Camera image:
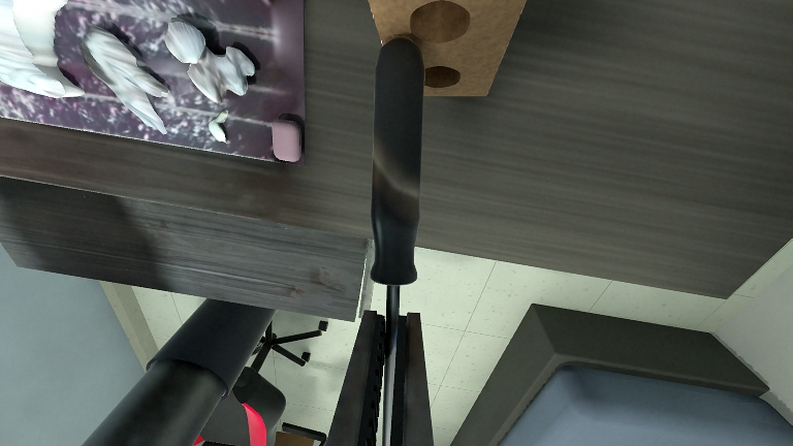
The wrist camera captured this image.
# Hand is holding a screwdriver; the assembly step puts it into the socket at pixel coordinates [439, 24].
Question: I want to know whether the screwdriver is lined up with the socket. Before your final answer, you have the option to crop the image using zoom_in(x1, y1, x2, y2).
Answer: zoom_in(210, 0, 540, 330)
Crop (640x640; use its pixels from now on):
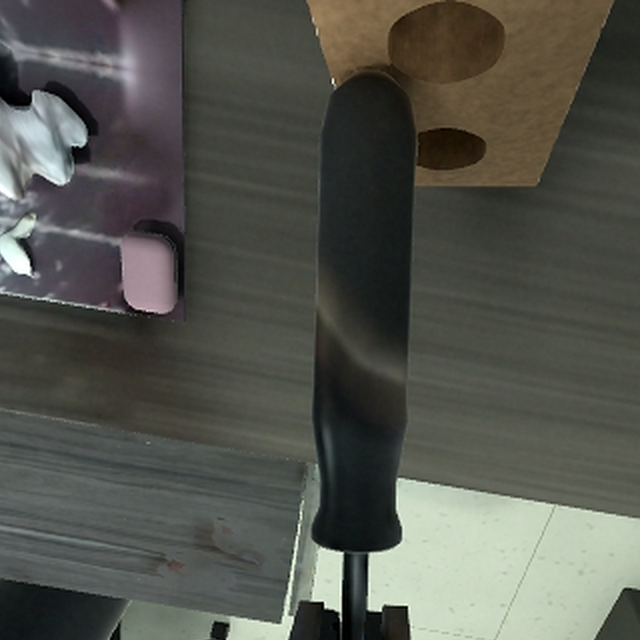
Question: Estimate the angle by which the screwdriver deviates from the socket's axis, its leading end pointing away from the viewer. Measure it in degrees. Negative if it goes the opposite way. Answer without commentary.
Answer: 0
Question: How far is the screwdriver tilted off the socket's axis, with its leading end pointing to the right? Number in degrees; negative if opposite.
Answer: -2
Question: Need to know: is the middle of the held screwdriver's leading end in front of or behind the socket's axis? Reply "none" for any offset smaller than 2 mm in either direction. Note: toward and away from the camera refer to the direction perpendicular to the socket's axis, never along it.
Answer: Behind
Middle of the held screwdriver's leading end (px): (370, 80)
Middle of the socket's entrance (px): (445, 46)
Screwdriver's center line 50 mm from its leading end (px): (362, 346)
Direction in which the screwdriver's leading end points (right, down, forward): [0.03, -1.00, -0.04]
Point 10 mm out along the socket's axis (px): (441, 106)
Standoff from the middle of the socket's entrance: 0.4 mm
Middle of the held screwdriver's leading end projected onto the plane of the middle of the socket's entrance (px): (371, 78)
